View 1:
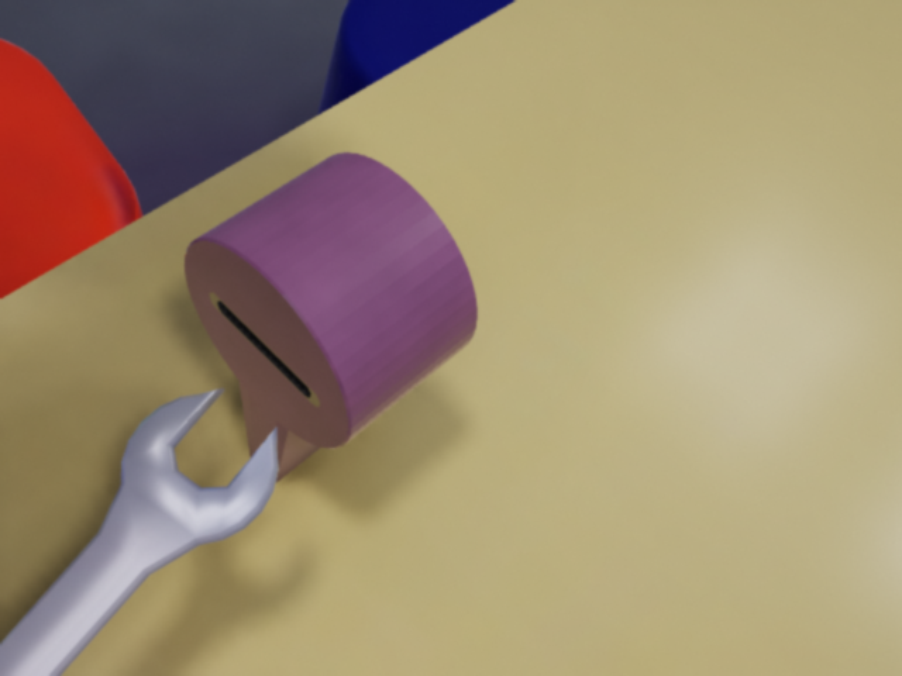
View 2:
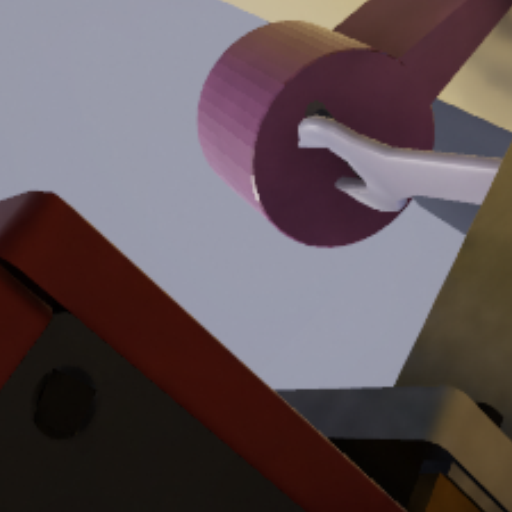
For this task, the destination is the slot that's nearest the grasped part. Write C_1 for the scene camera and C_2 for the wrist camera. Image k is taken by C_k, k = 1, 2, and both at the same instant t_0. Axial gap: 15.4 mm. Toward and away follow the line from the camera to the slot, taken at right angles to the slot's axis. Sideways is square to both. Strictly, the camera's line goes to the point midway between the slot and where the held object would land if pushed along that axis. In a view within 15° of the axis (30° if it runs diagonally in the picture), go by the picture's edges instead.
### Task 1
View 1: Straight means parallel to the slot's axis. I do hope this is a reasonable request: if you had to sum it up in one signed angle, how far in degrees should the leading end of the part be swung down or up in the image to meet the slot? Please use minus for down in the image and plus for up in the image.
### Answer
-12°
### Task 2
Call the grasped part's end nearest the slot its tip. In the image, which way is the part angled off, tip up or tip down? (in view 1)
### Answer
Tip up
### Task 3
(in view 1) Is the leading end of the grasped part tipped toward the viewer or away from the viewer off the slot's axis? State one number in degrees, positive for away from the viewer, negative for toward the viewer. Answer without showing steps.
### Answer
-8
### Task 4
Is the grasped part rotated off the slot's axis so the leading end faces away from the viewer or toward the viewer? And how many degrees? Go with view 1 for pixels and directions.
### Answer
toward, 8 degrees
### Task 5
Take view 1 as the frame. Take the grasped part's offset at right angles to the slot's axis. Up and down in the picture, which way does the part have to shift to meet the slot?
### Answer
Up
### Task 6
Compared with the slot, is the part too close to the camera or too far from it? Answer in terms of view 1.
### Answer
Too close
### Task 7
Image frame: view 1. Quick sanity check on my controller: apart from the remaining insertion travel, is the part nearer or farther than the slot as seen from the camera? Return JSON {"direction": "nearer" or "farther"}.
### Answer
{"direction": "nearer"}
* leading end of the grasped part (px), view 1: [251, 408]
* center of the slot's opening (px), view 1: [263, 348]
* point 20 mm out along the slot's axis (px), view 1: [193, 398]
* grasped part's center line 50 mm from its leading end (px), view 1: [79, 601]
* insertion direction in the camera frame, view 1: [0.68, -0.55, 0.48]
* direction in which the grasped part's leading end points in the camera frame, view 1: [0.60, -0.73, 0.34]
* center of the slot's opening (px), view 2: [348, 150]
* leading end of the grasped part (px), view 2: [319, 160]
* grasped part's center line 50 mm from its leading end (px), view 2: [437, 176]
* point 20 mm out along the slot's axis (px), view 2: [385, 173]
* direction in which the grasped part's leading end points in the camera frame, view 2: [-0.57, -0.02, 0.82]
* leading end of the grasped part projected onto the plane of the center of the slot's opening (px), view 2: [293, 143]
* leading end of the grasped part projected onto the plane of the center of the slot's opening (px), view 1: [306, 367]
